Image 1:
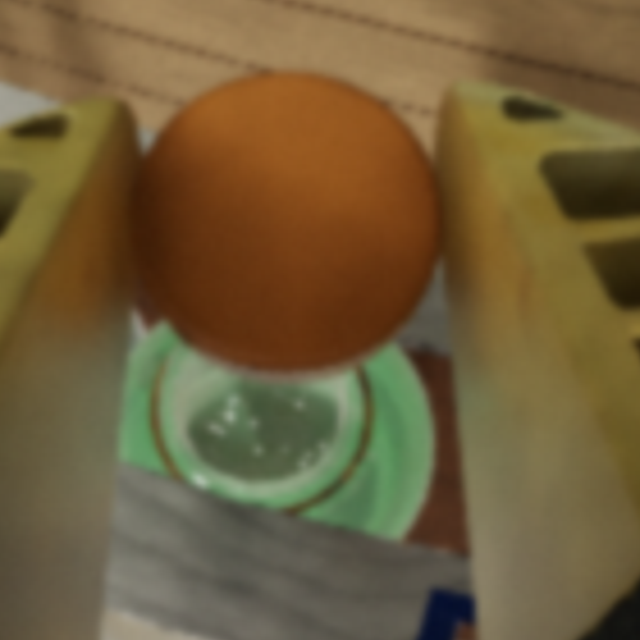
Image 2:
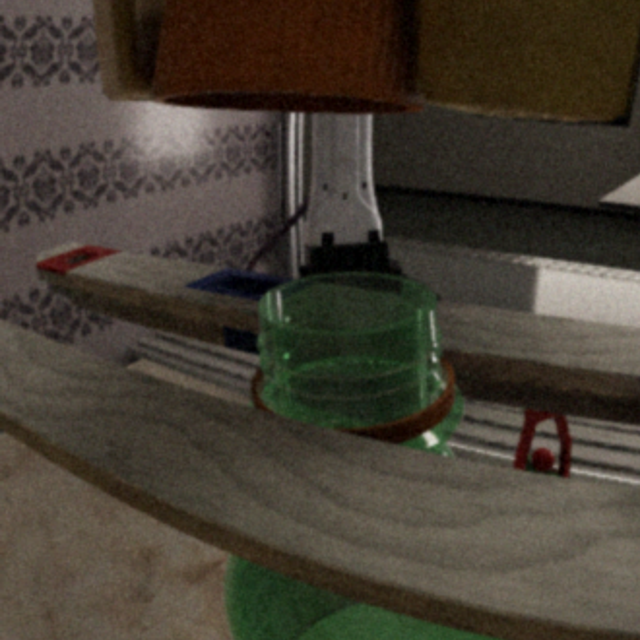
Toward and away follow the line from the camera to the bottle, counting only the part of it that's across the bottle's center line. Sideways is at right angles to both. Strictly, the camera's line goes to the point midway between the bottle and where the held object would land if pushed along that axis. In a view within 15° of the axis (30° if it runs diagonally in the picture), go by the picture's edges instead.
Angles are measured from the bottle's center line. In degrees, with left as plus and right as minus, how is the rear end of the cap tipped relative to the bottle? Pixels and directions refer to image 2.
-3°
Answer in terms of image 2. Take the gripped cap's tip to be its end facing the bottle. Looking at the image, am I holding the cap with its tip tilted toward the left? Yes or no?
Yes
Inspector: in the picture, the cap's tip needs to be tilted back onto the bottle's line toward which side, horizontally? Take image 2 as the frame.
Right
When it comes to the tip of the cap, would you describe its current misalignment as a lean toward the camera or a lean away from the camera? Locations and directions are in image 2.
Toward
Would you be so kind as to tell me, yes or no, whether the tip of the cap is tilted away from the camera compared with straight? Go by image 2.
No
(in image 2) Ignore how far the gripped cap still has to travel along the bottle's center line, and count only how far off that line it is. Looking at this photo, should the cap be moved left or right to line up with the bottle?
It should be moved right.
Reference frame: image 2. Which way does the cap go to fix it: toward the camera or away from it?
Away from the camera, 11 mm.
